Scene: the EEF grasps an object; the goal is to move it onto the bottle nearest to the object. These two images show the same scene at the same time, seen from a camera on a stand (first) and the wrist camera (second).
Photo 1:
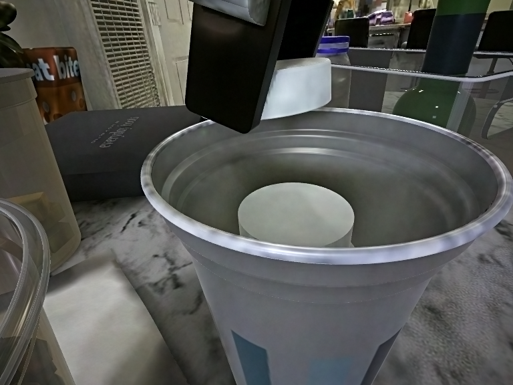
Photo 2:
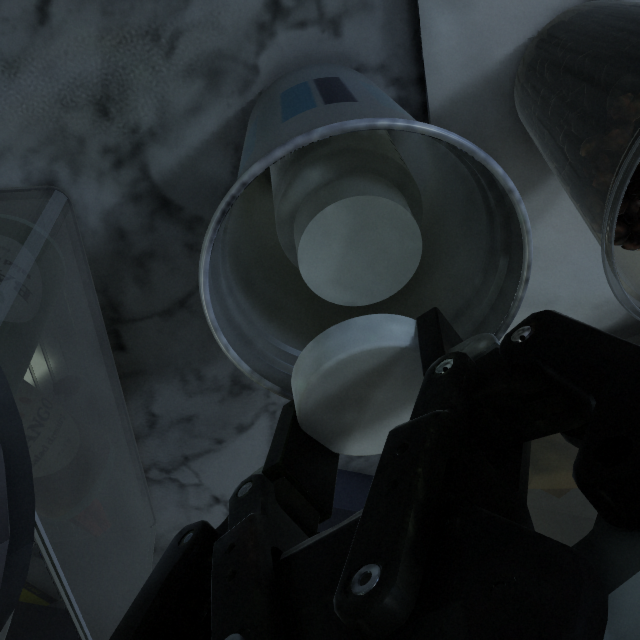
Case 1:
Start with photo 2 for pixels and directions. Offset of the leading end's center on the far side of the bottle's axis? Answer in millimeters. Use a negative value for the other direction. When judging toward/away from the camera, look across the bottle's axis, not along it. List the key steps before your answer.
Photo 2: leading end at [368, 373], bottle at [360, 254]
Photo 1: leading end at [264, 105], bottle at [294, 209]
Let g be the gap along the axis, d the offset away from photo 2's camera, and s the offset to the right in photo 2
s ≈ -7.6 mm
In photo 2 it looks 34.8 mm out along the axis: 0.52 g + 0.85 d + 0.03 s = 34.8
In photo 1 it looks 37.5 mm out along the axis: 0.83 g + 0.35 d - 0.43 s = 37.5
Solving: g = 32.2 mm, d = 21.5 mm
Answer: 21.5
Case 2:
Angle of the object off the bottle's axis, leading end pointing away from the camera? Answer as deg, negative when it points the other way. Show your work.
Leading end at [368, 373]
10 mm back along its center line: [375, 397]
If it were straight, that would be at [374, 396]
The difference has a component of 1.8 px further from the camera
At about 2.5 px/mm, that's 1.8 / 2.5 = 0.7 mm
Its tail end leans asin(0.7 / 10) = 4° that way, so its leading end points nearer to the camera
Answer: -4
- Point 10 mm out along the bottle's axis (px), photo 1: [295, 184]
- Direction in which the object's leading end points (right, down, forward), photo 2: [-0.15, -0.63, 0.76]
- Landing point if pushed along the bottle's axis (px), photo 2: [352, 312]
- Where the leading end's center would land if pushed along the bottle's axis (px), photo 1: [266, 182]
